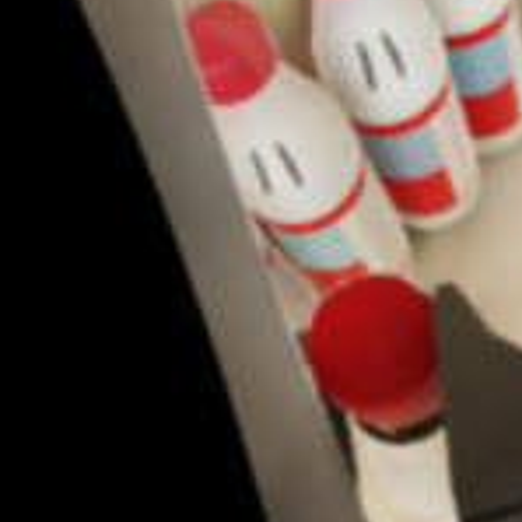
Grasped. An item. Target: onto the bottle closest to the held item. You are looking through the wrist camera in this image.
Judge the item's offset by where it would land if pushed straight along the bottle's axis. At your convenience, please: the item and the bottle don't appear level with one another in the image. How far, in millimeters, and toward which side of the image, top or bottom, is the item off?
Toward the top, 4.6 mm
